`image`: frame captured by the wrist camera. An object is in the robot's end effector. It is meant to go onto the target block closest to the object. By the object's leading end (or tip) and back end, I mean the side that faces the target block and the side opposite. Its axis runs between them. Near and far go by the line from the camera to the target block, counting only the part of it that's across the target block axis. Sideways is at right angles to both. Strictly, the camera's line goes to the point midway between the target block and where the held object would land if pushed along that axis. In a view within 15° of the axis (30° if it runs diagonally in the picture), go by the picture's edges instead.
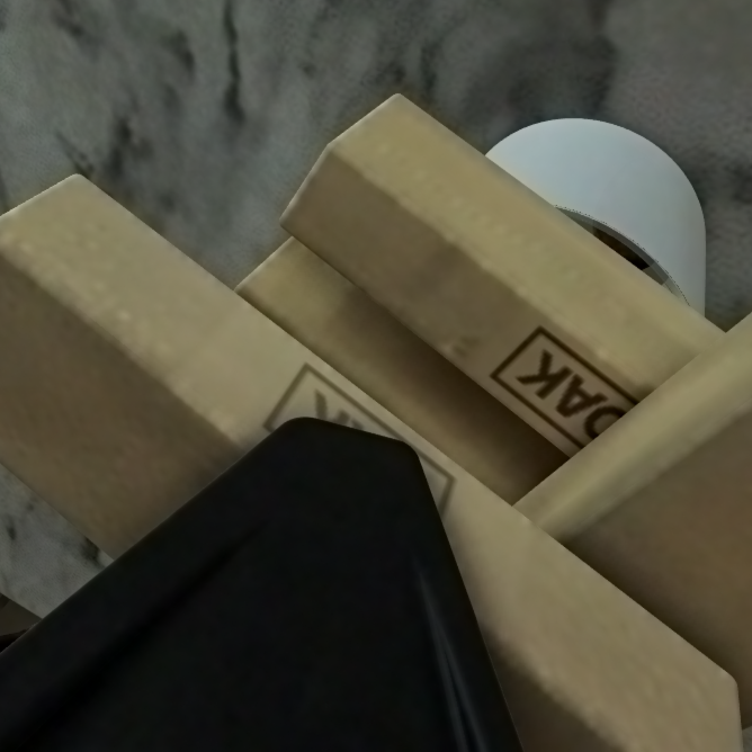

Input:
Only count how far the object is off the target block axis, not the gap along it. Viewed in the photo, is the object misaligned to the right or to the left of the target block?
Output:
Left
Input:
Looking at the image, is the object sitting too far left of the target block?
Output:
Yes
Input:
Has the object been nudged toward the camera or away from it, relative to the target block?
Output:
Away from it
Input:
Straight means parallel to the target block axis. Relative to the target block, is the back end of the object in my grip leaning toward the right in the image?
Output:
Yes
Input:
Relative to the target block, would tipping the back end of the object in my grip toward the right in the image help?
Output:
No
